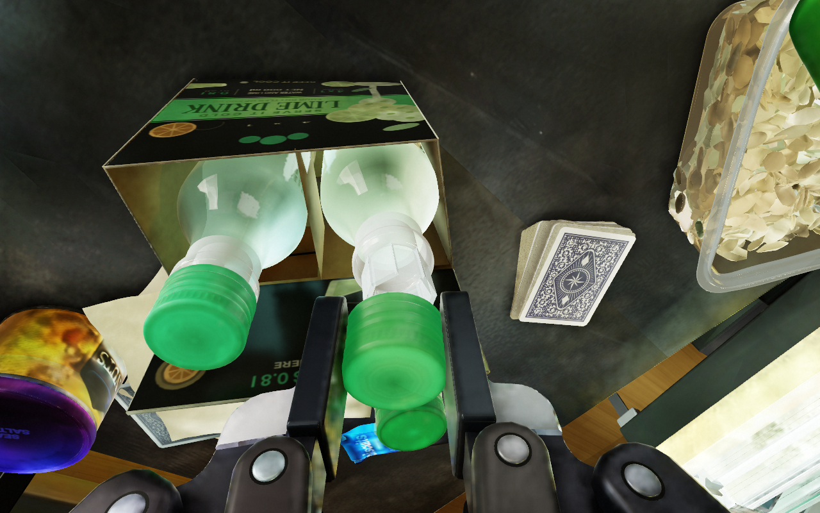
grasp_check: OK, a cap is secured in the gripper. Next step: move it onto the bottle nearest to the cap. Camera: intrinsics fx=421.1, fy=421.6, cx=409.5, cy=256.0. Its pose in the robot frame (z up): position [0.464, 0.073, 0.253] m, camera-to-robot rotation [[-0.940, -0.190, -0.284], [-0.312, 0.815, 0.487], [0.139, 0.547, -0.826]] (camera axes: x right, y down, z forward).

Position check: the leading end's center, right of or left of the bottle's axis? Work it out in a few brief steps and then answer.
Leading end at [395, 324], bottle at [400, 300]
Gap along the axis ≈ 7.0 mm
Pushed straight on, it lands at [392, 307]
Its miss has a component of 8.6 px left
Scale that way ≈ 3.64 px/mm
Offset = 8.6 / 3.64 = 2.4 mm
Answer: Left
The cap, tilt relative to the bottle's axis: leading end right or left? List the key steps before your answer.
Leading end at [395, 324]
10 mm back along its center line: [395, 353]
If it were straight, that would be at [399, 352]
The difference has a component of 5.0 px left
At about 4.13 px/mm, that's 5.0 / 4.13 = 1.2 mm
Its tail end leans asin(1.2 / 10) = 7° that way, so its leading end points right
Answer: Right
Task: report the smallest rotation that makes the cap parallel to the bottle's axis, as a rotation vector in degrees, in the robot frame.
[5, -6, 0]
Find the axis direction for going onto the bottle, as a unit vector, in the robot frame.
[0.00, 0.00, -1.00]
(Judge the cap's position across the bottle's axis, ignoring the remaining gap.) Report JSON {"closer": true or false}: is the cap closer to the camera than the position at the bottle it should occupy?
{"closer": false}
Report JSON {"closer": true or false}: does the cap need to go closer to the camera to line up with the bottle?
{"closer": true}
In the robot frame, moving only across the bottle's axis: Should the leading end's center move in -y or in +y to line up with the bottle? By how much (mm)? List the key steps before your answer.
Move right ≈ 2.4 mm, along [-0.91, -0.42, 0.00]
Move away from the camera ≈ -1.7 mm, along [-0.42, 0.91, 0.00]
y: 2.4 × -0.42 + -1.7 × 0.91 = -2.6 mm
Answer: -y, 2.6 mm
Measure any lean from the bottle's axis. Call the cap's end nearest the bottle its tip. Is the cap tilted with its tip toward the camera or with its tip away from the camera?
It's tilted 2° with its tip toward the camera.
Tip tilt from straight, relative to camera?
2° toward the camera.
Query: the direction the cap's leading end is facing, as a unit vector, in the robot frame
[-0.10, -0.08, -0.99]
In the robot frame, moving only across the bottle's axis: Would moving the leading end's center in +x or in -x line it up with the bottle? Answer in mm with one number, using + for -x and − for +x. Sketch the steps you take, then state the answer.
Move right ≈ 2.4 mm, along [-0.91, -0.42, 0.00]
Move away from the camera ≈ -1.7 mm, along [-0.42, 0.91, 0.00]
x: 2.4 × -0.91 + -1.7 × -0.42 = -1.5 mm
Answer: 1.5
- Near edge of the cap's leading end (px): [388, 288]
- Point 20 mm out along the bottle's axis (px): [410, 354]
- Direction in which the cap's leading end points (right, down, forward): [-0.02, -0.59, 0.81]
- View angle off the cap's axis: 45°
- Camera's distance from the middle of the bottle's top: 11.6 cm
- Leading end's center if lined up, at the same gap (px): [403, 317]
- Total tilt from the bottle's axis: 7°
